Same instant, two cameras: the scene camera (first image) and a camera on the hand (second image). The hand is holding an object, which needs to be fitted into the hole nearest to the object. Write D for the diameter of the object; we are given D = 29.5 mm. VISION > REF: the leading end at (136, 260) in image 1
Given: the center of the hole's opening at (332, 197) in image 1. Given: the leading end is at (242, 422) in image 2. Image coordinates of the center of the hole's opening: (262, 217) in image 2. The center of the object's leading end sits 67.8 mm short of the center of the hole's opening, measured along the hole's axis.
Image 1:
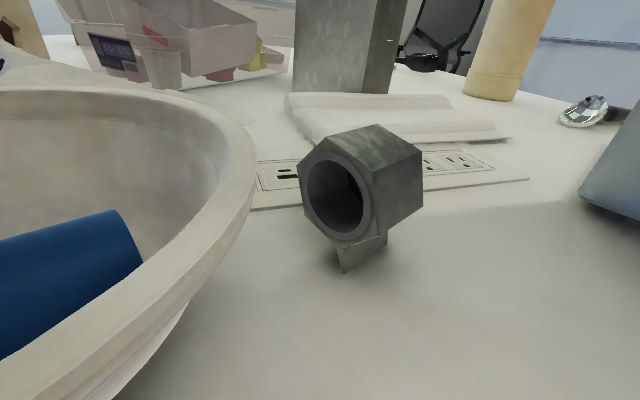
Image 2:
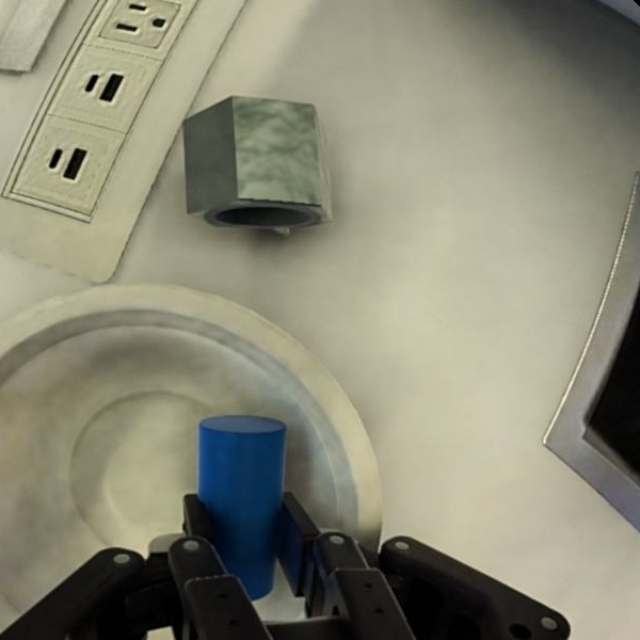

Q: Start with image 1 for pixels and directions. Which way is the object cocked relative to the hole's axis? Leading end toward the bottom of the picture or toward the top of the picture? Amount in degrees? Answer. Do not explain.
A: 0°

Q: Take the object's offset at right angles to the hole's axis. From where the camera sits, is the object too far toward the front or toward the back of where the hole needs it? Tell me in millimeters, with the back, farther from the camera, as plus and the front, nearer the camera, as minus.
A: +4 mm

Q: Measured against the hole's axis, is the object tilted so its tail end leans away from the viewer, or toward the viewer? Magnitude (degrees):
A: Toward, 1°

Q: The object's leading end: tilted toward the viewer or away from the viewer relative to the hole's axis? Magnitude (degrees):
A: Away, 1°

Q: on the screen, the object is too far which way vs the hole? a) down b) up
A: b

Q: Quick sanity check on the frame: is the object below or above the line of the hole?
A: Above
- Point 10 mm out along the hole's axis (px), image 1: (314, 205)
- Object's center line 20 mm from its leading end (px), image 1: (32, 301)
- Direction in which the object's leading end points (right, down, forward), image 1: [0.71, -0.31, 0.63]
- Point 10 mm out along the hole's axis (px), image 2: (263, 246)
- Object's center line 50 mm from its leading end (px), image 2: (236, 558)
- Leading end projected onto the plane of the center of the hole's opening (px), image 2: (241, 215)
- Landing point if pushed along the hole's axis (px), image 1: (321, 186)

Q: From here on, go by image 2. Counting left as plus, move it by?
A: -7 mm
